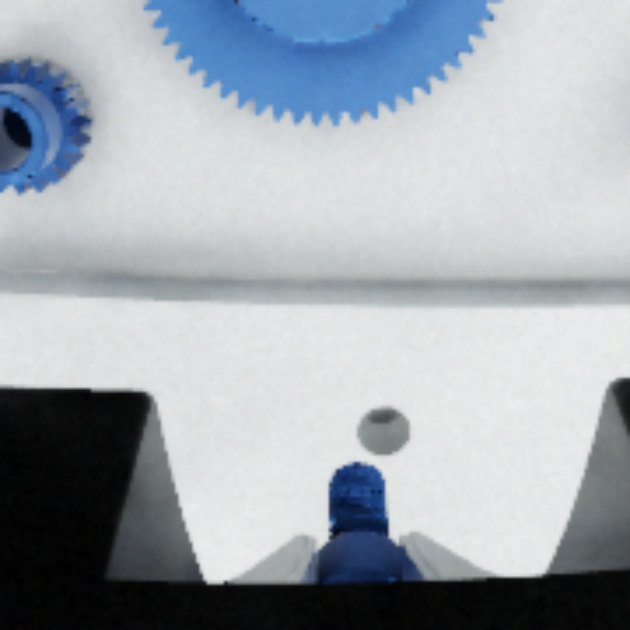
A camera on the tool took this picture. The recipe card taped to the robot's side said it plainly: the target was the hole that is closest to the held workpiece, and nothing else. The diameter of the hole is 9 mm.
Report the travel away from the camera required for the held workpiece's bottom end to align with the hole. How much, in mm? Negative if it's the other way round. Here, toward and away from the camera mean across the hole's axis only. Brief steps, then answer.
Leading end at [356, 482], hole at [383, 431]
Gap along the axis ≈ 26.6 mm
Pushed straight in, it lands at [353, 415]
Its miss has a component of 18.1 px toward the camera
Scale that way ≈ 5.35 px/mm
Offset = 18.1 / 5.35 = 3.4 mm
Answer: 3.4
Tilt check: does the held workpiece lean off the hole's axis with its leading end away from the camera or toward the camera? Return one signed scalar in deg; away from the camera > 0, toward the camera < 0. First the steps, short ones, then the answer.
If it were straight, the held workpiece would be seen about 26° from end-on
It's seen about 35° from end-on
Its back end leans 35 - 26 = 9° away from the camera, so its leading end points toward the camera
Answer: -9
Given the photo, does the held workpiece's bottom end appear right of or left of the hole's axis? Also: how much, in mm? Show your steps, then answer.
Leading end at [356, 482], hole at [383, 431]
Gap along the axis ≈ 26.6 mm
Pushed straight in, it lands at [353, 415]
Its miss has a component of 28.8 px left
Scale that way ≈ 5.91 px/mm
Offset = 28.8 / 5.91 = 4.9 mm
Answer: Left, 4.9 mm
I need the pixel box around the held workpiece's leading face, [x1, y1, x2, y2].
[328, 459, 384, 504]
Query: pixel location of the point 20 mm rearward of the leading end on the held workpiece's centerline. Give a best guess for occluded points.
[360, 565]
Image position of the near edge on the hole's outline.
[382, 407]
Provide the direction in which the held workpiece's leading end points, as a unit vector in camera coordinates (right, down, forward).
[0.00, -0.23, 0.97]
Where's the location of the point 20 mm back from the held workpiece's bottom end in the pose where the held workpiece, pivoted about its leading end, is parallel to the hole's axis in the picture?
[359, 545]
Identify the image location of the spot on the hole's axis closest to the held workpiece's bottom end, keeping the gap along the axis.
[390, 499]
